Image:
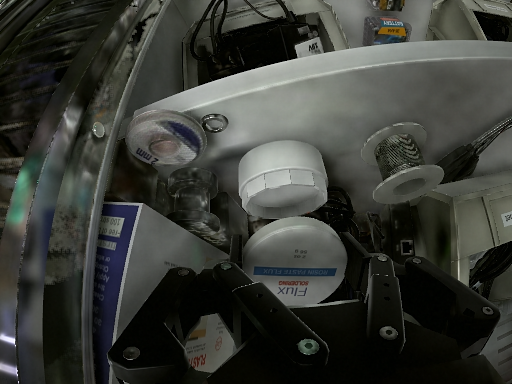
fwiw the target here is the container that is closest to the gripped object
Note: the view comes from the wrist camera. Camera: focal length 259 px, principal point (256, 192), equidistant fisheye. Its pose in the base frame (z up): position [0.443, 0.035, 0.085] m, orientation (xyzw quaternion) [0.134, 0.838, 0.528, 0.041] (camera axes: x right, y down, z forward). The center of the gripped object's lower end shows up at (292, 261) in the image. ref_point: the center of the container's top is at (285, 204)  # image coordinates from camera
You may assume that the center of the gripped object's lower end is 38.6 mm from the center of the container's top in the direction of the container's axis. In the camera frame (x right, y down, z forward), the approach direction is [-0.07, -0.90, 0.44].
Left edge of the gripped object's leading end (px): (241, 269)
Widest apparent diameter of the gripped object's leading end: 103 px
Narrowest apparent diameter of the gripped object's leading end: 80 px
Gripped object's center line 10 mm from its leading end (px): (295, 271)
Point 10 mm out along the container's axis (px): (287, 218)
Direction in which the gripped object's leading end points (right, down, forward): [-0.04, -0.37, 0.93]
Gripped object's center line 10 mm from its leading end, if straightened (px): (294, 277)
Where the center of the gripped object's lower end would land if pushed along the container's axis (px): (285, 204)
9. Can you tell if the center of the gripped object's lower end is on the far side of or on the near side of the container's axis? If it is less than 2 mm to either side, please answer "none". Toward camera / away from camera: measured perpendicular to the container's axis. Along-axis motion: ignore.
none
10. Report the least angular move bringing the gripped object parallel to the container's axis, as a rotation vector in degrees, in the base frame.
[-41, 11, 0]
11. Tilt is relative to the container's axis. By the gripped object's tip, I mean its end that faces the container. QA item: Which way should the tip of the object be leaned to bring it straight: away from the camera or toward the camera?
The tip should be leaned 42° toward the camera.
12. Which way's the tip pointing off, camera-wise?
Away from the camera.
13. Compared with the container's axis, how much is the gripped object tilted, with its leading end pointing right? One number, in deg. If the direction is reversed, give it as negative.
-5
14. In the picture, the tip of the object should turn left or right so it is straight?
right
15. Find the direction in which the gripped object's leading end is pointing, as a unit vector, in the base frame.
[0.17, 0.65, -0.74]
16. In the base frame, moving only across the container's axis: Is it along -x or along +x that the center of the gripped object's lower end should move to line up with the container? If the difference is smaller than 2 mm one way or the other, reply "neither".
neither
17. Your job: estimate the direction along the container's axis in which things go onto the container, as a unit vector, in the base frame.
[0.00, 0.00, -1.00]
